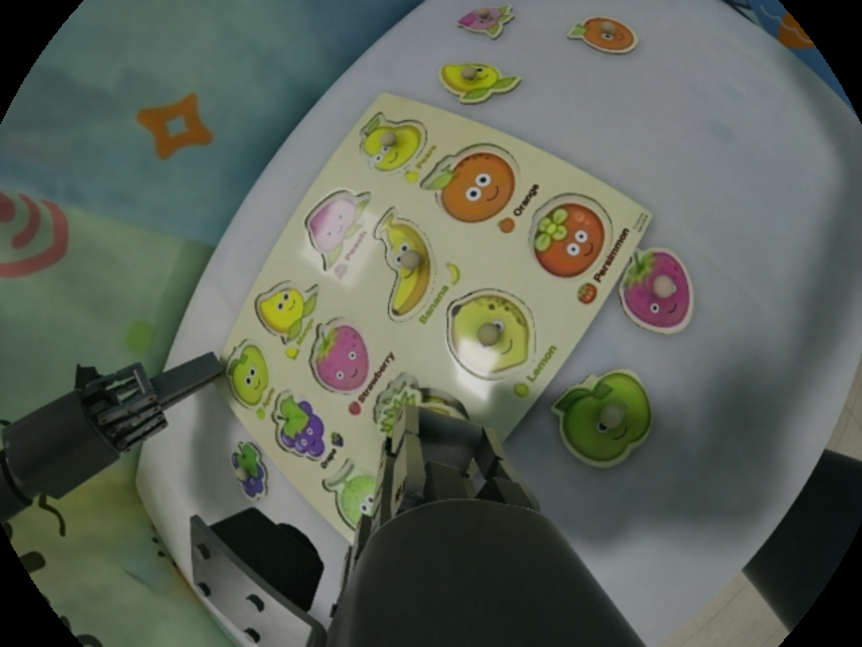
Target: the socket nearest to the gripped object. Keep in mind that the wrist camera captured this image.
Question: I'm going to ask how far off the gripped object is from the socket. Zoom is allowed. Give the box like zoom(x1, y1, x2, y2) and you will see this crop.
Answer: zoom(290, 330, 520, 560)
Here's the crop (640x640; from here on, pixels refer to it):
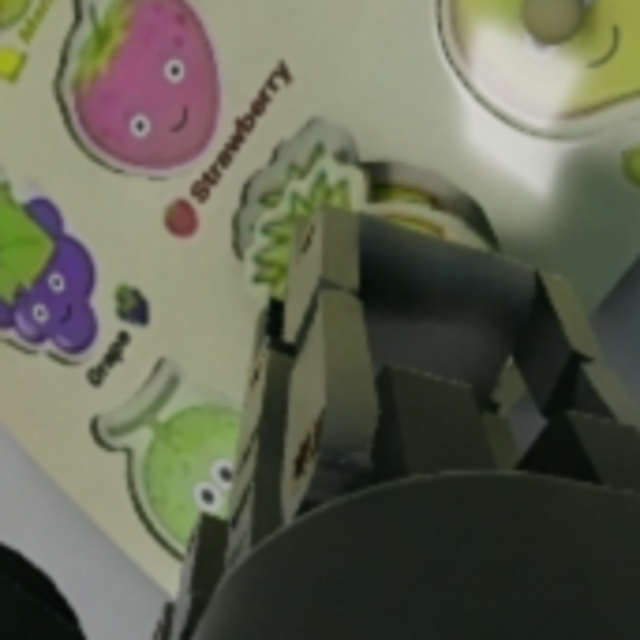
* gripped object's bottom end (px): (378,297)
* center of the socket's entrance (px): (362,257)
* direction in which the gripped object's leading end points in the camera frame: [0.40, 0.12, 0.91]
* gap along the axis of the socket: 0.0054 m
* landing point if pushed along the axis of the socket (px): (386,291)

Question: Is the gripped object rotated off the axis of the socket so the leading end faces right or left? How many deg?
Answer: 5.0 degrees right

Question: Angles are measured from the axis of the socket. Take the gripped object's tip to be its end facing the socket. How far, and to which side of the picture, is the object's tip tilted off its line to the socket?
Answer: 5.0° to the right

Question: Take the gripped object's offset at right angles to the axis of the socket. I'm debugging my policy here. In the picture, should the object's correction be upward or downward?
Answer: Upward

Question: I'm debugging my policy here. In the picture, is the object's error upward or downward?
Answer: Downward
